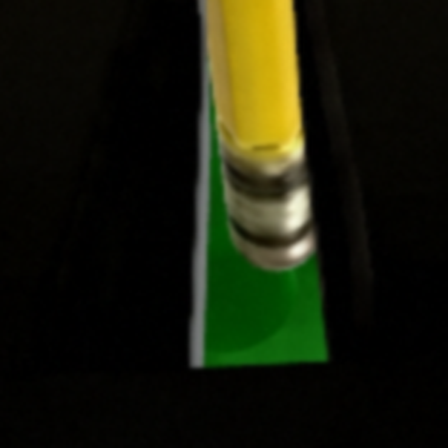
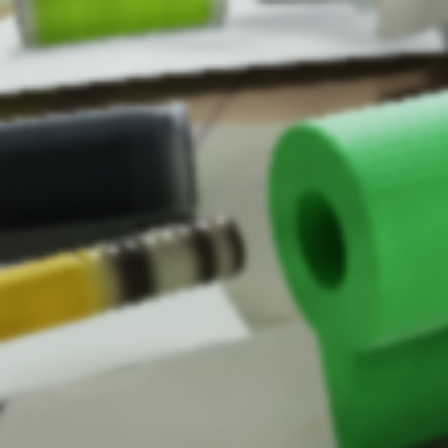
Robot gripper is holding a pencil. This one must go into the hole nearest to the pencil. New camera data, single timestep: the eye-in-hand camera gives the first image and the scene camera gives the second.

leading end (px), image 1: (276, 234)

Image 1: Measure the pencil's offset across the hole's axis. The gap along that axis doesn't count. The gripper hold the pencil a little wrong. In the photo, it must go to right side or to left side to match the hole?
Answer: Left side
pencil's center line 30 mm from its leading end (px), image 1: (256, 29)
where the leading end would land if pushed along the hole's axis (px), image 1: (281, 286)
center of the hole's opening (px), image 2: (320, 239)
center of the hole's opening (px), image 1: (226, 288)
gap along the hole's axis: 9.1 mm
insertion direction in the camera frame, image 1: [0.06, 0.63, 0.77]

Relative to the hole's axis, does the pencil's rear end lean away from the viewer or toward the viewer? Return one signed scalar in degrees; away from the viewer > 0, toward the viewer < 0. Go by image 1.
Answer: 1
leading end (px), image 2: (232, 244)
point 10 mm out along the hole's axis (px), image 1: (218, 230)
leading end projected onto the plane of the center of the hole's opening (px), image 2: (300, 227)

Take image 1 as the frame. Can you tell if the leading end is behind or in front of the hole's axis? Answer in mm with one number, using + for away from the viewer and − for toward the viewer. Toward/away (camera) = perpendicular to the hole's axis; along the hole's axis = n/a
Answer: -0.5

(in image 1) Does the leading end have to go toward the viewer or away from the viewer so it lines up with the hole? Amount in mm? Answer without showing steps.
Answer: away, 0.5 mm

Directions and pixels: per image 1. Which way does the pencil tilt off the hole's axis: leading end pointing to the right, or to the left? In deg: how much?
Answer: 0 degrees
